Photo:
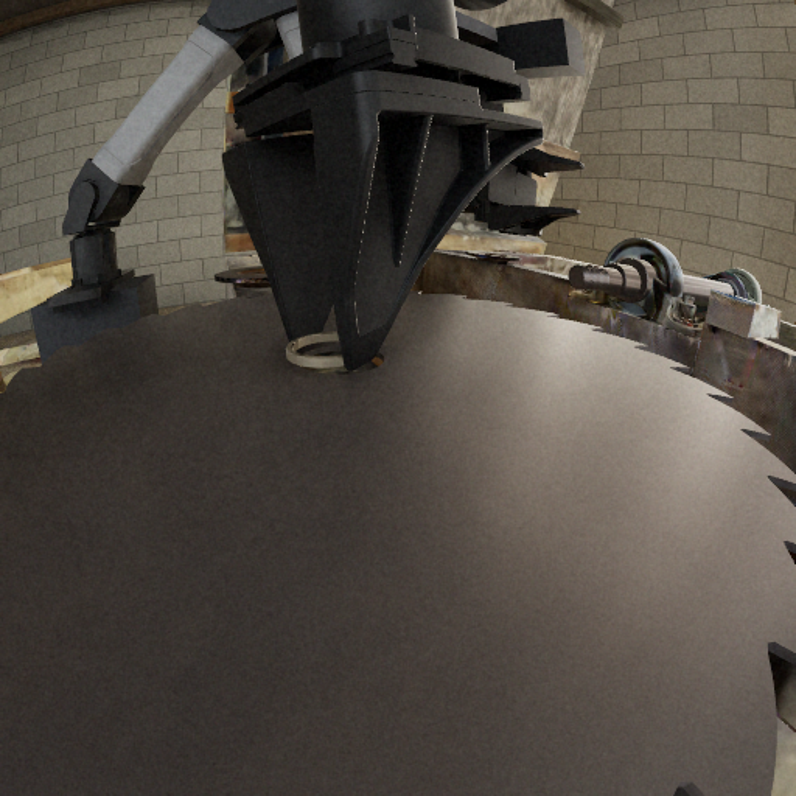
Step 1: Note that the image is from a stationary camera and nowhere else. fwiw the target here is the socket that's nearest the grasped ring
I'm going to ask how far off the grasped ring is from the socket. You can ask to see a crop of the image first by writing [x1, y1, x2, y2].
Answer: [230, 250, 410, 430]
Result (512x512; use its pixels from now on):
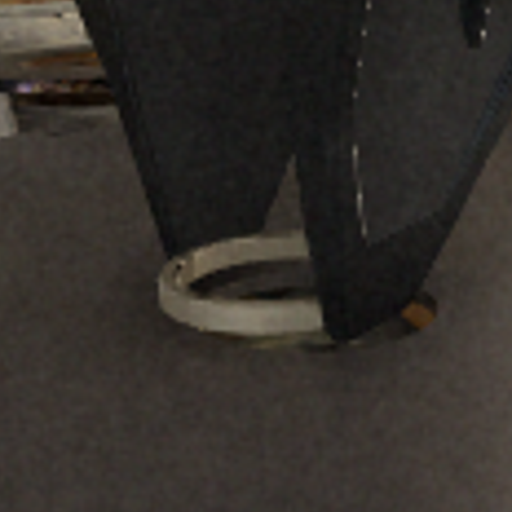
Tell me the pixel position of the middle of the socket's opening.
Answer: (314, 307)
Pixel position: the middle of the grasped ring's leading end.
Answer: (282, 290)
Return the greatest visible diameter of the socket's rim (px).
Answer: 246 px
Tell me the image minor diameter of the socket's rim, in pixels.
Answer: 82 px
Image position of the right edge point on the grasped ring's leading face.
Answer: (403, 283)
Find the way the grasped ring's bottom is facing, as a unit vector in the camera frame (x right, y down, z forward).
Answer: [-0.01, 0.90, 0.43]
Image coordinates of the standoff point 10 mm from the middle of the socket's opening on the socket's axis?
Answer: (313, 229)
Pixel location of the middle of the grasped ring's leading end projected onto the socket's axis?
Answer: (314, 293)
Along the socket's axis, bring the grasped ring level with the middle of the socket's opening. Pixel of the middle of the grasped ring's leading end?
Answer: (282, 303)
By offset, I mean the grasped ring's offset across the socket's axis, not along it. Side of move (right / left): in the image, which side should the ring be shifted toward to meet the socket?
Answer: Right
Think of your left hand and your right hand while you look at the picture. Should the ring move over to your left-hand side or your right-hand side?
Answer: It should move over to the right-hand side.
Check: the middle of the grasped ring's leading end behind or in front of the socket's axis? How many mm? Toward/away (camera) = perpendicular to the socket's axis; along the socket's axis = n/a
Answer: behind, 2 mm
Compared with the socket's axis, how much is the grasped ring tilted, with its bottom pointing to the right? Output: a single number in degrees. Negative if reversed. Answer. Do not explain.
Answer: 2
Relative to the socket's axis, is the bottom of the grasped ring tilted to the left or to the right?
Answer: right
